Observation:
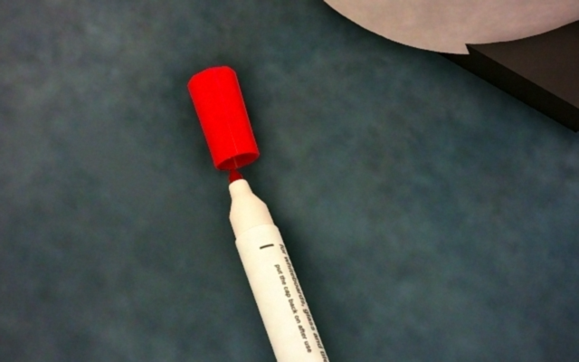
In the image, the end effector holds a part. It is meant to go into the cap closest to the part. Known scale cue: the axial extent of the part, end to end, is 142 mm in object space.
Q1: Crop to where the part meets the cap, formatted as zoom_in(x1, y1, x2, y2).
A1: zoom_in(180, 130, 300, 250)
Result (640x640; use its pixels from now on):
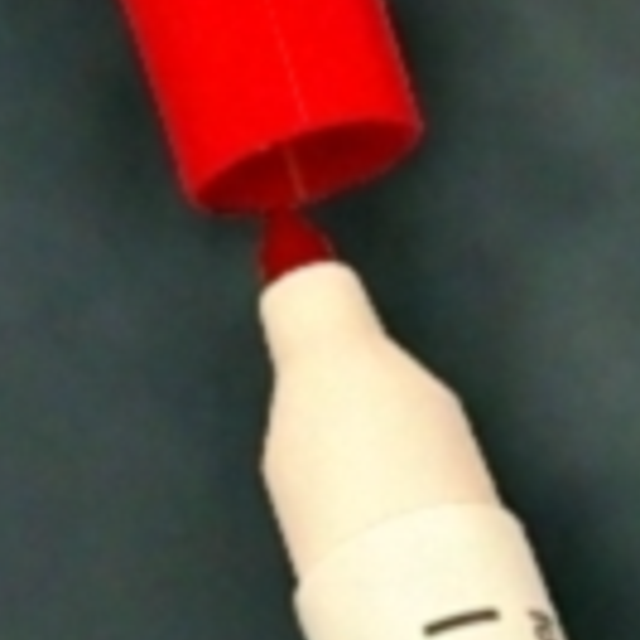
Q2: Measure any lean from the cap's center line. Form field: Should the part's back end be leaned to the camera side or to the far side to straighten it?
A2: The back end should be leaned 14° to the far side.
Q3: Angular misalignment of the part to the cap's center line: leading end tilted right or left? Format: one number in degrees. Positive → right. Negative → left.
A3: -2
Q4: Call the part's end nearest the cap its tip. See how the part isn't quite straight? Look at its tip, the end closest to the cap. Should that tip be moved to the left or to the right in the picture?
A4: Right
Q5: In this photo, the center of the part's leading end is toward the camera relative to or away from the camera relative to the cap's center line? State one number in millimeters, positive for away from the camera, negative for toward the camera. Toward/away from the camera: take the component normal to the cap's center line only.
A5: -0.2
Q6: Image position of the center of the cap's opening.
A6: (306, 167)
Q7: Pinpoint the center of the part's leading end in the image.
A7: (279, 214)
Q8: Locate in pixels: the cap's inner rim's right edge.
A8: (407, 135)
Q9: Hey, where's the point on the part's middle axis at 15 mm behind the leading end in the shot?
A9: (352, 413)
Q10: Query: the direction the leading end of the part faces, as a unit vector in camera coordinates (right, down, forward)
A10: [-0.33, -0.81, 0.48]
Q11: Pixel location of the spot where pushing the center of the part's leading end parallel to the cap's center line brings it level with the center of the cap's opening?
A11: (267, 178)
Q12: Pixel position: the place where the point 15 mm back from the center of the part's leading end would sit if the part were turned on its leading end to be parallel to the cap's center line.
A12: (348, 437)
